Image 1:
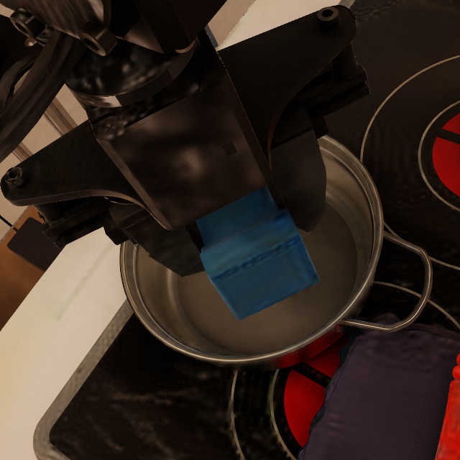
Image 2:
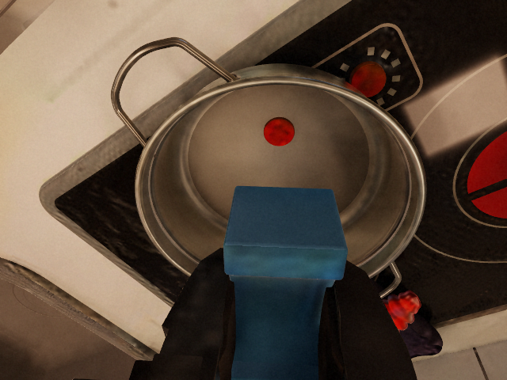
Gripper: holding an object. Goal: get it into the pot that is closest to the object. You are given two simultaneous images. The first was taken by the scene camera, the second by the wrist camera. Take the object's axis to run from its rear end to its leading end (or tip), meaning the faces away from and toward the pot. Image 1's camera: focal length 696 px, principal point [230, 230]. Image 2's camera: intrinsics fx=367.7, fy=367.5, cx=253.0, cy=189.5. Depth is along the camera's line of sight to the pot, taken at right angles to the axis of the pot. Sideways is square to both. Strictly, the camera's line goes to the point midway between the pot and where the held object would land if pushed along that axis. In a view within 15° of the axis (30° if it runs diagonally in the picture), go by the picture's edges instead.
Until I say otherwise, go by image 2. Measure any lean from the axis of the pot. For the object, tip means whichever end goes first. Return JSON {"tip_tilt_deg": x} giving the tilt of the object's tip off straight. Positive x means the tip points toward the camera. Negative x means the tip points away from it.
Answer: {"tip_tilt_deg": -6}
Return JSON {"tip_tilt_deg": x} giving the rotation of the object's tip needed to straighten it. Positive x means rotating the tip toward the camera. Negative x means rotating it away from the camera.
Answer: {"tip_tilt_deg": 6}
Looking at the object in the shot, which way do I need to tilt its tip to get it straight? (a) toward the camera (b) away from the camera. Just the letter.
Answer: a
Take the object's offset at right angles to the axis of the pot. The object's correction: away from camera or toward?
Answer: Toward the camera.
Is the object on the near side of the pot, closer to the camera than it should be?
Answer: No
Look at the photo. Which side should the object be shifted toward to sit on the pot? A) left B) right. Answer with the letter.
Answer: A
